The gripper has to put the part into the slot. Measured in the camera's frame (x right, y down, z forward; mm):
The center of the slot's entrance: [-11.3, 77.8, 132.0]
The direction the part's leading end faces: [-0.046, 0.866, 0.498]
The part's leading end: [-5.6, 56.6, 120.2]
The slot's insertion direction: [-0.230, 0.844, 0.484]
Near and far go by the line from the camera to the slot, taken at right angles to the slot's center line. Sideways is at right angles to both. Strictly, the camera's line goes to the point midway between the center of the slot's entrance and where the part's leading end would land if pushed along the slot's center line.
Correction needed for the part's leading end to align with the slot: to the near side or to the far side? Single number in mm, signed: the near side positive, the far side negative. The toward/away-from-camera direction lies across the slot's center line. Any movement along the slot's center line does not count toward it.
0.2
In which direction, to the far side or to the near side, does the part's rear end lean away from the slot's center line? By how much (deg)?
3 deg to the near side
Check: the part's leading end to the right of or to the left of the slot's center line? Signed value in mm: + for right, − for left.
-0.1
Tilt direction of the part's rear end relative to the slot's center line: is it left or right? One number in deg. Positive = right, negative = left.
-10
